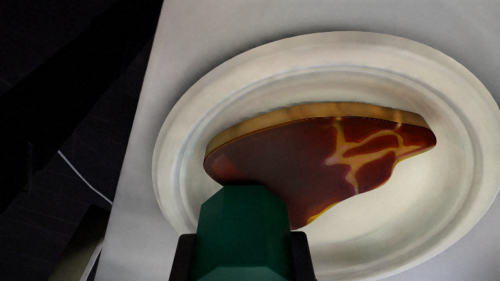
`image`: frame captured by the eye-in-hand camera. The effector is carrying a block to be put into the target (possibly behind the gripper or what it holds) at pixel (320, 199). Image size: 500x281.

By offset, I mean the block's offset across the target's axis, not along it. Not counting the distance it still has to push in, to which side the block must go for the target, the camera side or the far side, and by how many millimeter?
To the camera side, 3 mm.

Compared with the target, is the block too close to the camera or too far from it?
Too far

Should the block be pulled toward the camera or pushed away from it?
pulled

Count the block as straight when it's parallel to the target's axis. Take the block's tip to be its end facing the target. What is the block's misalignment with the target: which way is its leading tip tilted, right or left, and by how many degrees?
Left, 4 degrees

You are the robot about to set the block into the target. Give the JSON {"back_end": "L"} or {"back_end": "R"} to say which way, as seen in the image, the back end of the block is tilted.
{"back_end": "R"}

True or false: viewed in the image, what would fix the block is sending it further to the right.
True

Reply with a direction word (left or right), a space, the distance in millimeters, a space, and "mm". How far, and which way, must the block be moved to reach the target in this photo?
right 34 mm

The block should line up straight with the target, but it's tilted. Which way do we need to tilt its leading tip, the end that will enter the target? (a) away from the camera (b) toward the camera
b

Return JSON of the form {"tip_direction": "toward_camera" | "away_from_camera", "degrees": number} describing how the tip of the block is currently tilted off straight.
{"tip_direction": "away_from_camera", "degrees": 6}

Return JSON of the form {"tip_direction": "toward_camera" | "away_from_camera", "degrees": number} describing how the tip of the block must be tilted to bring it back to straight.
{"tip_direction": "toward_camera", "degrees": 6}
